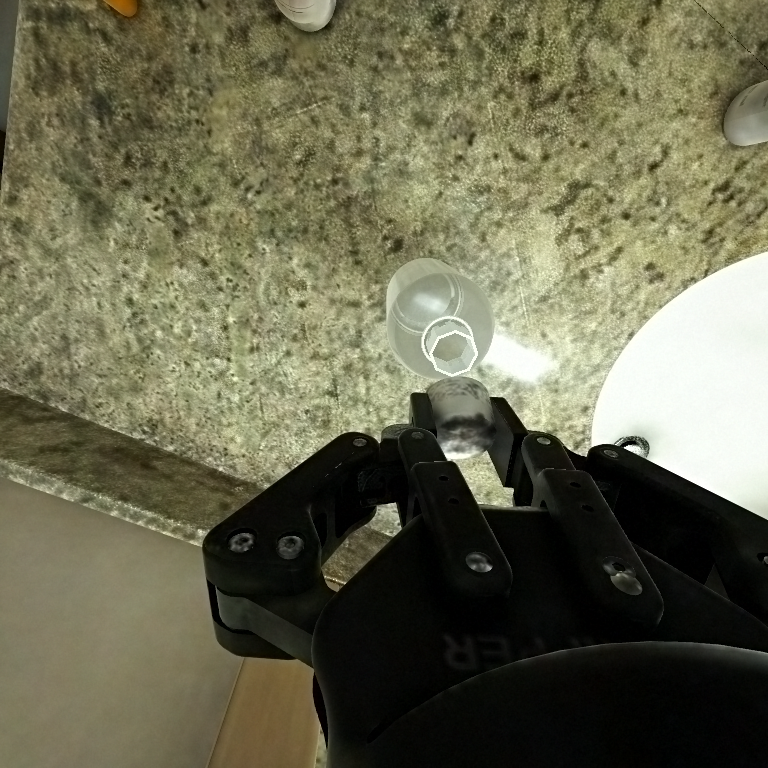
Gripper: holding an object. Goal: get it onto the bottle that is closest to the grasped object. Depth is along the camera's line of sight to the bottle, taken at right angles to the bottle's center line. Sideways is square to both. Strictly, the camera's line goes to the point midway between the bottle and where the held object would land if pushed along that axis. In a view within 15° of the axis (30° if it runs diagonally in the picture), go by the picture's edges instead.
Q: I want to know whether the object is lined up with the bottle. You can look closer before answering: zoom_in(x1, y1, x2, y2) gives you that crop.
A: zoom_in(330, 290, 530, 490)
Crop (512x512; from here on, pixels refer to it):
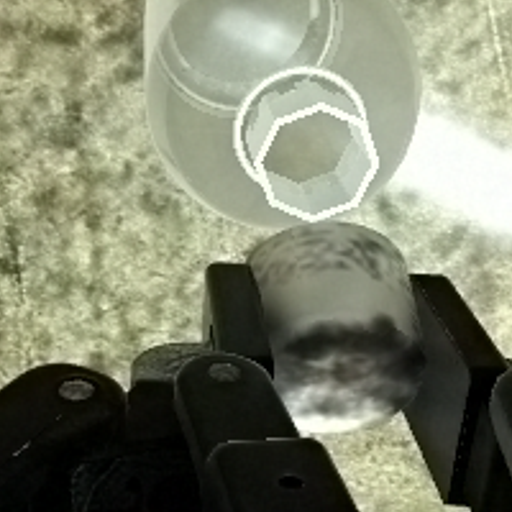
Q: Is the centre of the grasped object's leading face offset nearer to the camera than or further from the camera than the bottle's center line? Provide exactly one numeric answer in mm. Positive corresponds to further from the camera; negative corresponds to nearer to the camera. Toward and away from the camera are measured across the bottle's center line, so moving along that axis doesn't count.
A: 12.2
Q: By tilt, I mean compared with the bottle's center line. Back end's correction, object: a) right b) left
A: a
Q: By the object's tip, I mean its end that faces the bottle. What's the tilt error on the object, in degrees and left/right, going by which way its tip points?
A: 11° right
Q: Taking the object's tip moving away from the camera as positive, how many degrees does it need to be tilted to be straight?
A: 19°
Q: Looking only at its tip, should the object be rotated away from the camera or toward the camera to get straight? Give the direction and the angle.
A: Away from the camera, 19°
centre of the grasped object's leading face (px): (322, 282)
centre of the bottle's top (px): (316, 164)
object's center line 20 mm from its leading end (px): (335, 374)
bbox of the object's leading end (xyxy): [238, 221, 407, 337]
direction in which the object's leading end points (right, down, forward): [0.03, -0.69, 0.73]
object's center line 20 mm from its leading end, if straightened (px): (343, 336)
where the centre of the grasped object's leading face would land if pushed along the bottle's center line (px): (303, 236)
